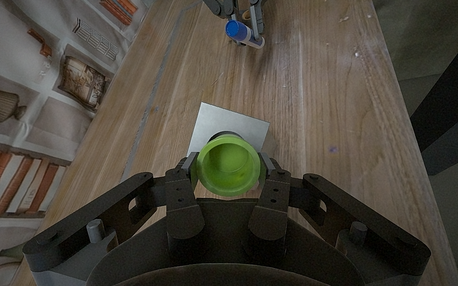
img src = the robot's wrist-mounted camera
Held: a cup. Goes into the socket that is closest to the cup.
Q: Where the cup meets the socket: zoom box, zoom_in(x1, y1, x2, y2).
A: zoom_in(180, 100, 280, 200)
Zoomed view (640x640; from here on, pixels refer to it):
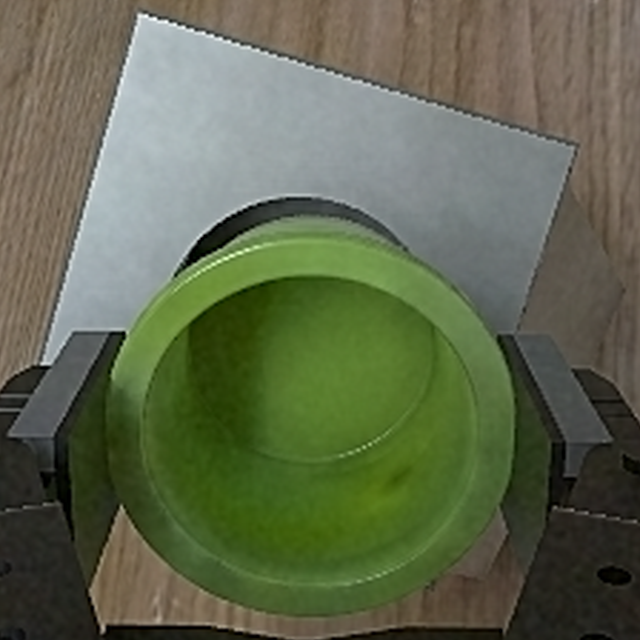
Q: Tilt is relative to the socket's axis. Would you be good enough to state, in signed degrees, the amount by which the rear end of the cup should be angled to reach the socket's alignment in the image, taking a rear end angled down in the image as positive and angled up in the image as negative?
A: -9.4°
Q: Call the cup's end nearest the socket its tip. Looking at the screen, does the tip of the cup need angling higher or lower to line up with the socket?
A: Lower
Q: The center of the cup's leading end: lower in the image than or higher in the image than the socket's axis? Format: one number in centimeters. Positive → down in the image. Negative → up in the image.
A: 0.00
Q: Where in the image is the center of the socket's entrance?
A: (299, 334)
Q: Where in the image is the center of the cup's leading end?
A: (311, 342)
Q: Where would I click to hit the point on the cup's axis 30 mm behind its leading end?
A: (310, 422)
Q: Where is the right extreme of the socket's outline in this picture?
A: (437, 334)
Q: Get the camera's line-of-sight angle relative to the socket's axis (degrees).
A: 10.2 degrees
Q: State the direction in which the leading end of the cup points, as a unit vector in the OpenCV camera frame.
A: [0.00, -0.28, 0.96]
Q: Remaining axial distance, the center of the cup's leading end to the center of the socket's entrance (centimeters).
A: Unclear from nearly end-on: roughly 0.10 to 2.00 cm. A side view would help.
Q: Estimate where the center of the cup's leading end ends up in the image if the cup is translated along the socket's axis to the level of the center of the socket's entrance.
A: (310, 334)
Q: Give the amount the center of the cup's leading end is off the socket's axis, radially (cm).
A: 0.18 cm
